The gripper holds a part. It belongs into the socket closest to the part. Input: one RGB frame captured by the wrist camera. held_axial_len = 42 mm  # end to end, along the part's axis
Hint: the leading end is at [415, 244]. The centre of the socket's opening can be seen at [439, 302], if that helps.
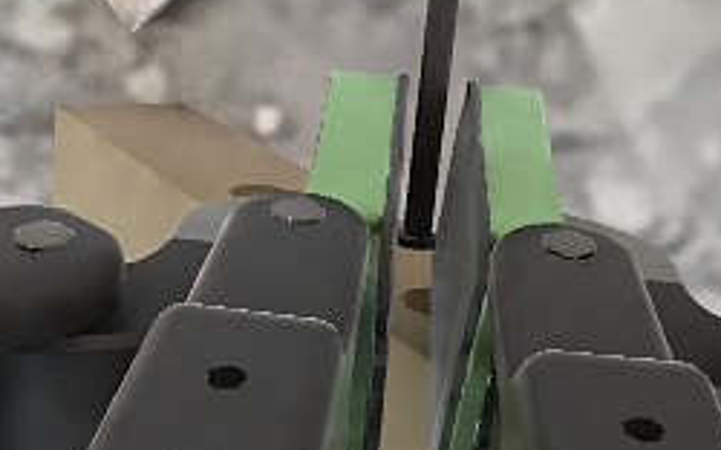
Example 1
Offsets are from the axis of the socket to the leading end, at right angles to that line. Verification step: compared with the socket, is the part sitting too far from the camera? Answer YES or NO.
NO
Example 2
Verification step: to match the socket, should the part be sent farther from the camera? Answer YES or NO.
YES
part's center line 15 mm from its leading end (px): [429, 119]
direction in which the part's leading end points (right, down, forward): [-0.10, 0.97, 0.21]
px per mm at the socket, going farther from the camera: 2.7
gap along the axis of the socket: 12.3 mm
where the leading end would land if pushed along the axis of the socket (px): [405, 341]
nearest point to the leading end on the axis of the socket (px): [450, 213]
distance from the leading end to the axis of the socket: 15.0 mm
